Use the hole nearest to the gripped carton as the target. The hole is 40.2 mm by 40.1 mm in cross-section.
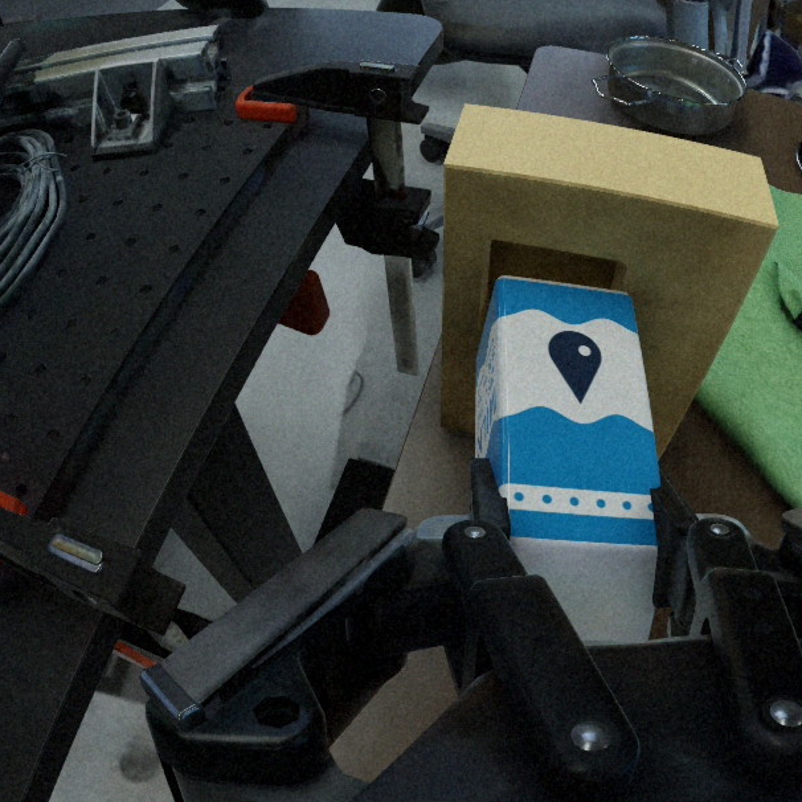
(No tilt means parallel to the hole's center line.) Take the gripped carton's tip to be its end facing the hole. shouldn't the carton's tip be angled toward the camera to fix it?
no
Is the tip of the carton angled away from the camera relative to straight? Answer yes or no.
no
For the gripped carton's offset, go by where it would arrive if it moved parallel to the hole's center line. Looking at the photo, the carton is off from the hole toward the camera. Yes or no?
No
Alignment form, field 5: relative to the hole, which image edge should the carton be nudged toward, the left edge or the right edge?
Left edge
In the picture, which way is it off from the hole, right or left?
right
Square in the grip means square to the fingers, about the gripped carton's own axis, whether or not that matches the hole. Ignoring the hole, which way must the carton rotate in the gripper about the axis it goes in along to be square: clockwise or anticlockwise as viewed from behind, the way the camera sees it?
anticlockwise
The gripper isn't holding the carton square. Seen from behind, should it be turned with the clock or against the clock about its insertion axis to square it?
It should be turned against the clock.
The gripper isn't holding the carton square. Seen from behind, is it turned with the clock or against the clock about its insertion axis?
It's turned with the clock.
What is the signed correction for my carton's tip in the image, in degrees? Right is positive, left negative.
10°
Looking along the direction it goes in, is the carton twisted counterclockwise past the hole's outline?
No.
